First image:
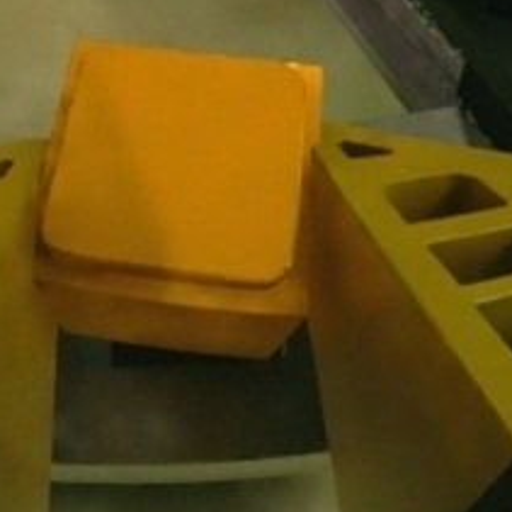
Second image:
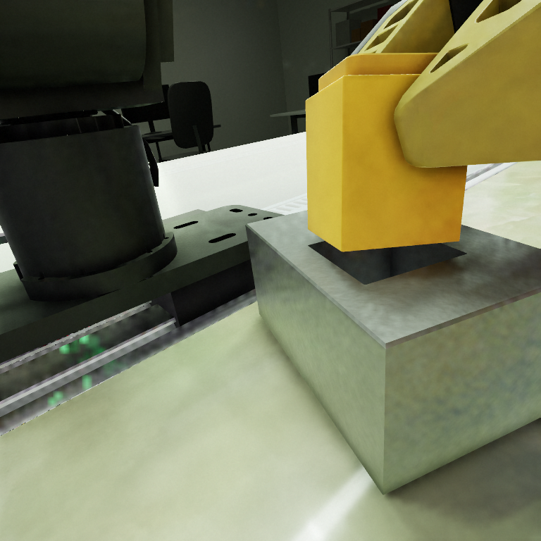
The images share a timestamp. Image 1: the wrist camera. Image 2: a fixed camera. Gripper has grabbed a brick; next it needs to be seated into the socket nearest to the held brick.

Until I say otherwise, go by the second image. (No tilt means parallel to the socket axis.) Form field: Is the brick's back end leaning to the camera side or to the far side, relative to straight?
The back end leans 9° to the far side.
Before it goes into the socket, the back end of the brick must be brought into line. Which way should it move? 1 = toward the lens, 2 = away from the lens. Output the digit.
1
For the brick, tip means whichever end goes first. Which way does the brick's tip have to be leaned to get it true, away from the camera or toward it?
Away
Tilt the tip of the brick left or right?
Right
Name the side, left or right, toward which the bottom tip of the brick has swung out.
left
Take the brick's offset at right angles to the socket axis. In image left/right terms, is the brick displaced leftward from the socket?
Yes
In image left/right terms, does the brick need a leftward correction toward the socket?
No
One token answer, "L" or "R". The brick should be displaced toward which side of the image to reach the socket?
R
